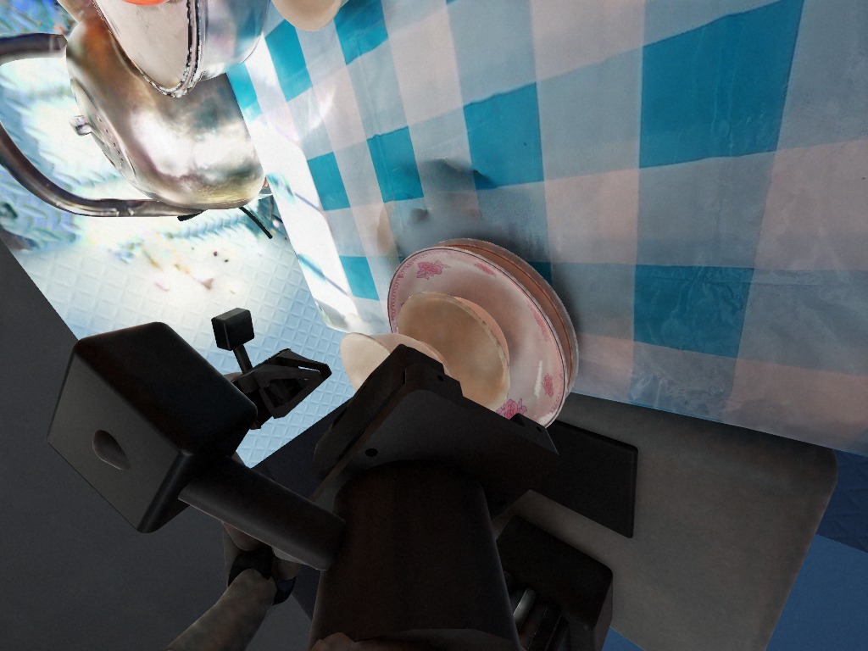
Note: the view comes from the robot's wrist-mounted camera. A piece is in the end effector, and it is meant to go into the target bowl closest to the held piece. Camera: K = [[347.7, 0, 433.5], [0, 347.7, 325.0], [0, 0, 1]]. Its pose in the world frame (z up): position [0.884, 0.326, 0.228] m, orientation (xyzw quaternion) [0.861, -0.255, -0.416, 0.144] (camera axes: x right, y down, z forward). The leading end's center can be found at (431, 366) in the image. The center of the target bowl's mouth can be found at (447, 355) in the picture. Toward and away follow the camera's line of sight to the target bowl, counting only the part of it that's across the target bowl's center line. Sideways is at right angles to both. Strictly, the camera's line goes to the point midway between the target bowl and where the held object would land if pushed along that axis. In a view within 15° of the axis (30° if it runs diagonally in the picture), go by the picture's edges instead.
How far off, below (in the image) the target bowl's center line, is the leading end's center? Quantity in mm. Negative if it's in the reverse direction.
-1.7
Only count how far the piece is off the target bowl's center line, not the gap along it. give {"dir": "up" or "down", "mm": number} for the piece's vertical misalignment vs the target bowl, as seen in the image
{"dir": "up", "mm": 1.7}
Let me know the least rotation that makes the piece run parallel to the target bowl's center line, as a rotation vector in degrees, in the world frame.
[-2, 5, 0]
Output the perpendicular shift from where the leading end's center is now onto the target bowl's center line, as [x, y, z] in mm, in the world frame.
[0.5, -1.6, 0.0]
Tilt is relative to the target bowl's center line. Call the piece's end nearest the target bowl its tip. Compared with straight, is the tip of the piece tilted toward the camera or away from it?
The tip is tilted 5° toward the camera.
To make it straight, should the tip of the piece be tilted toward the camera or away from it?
The tip should be tilted 5° away from the camera.
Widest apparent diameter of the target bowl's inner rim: 132 px
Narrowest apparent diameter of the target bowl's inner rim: 79 px
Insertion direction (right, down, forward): [0.64, -0.46, 0.61]
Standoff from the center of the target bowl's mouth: 19.2 mm
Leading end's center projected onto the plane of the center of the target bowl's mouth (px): (446, 354)
